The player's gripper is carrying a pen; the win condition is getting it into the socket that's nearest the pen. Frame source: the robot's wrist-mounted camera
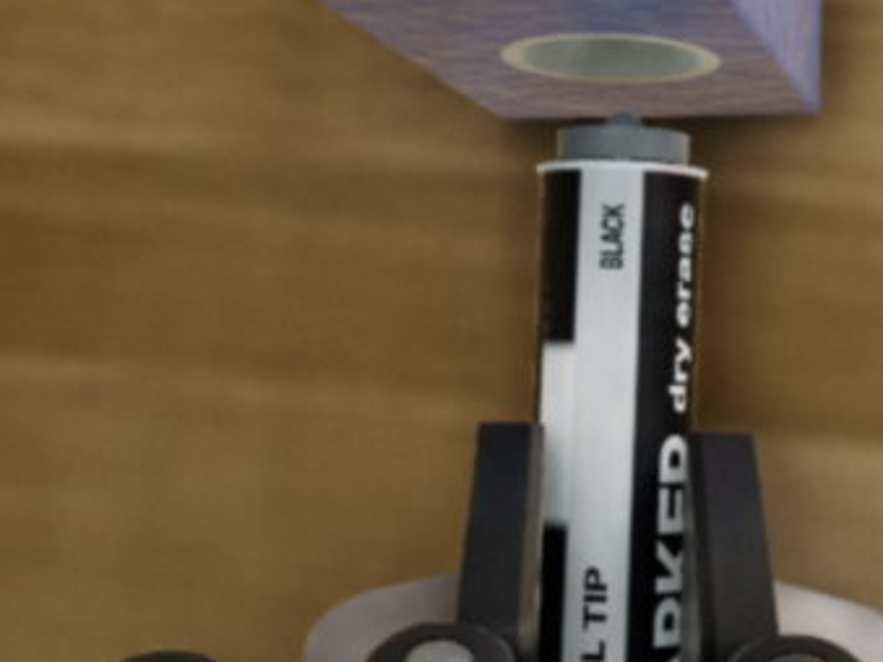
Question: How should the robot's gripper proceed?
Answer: Tilt the pen's back end 4° towards the camera, pivoting on its leading end. Shift the pen 2 mm left and 6 mm towards the camera. Then slide it straight in.
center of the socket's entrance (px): [610, 59]
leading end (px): [624, 110]
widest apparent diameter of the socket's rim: 187 px
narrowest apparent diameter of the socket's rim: 41 px
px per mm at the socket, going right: 9.8
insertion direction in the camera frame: [0.03, -0.98, 0.20]
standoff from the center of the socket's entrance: 4 mm
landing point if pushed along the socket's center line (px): [625, 73]
